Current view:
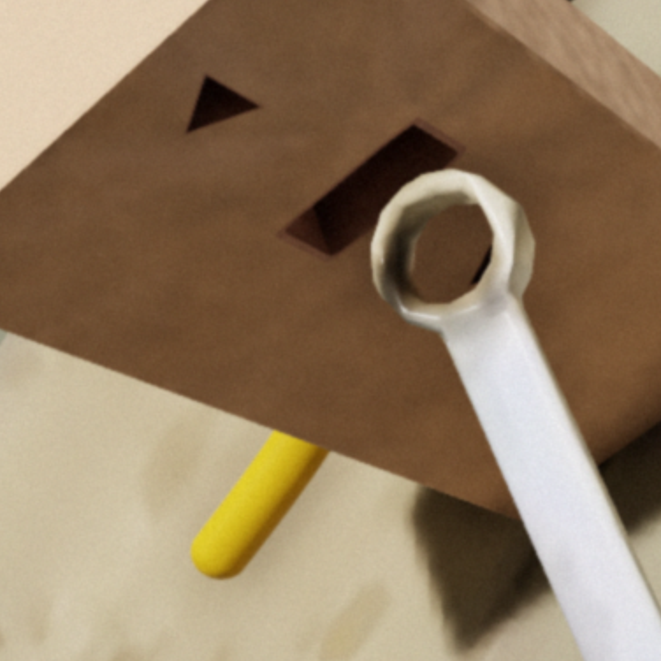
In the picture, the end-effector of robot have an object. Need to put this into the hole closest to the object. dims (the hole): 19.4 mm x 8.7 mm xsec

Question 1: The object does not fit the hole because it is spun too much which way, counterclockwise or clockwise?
clockwise
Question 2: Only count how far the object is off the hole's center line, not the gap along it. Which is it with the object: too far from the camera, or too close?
Too close to the camera, 2 mm.
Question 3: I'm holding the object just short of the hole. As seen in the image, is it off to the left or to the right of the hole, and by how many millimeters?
To the right, 5 mm
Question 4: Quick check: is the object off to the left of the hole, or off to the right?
It's off to the right.
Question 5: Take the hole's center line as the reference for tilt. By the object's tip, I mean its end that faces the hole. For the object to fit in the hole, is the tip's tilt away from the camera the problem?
No
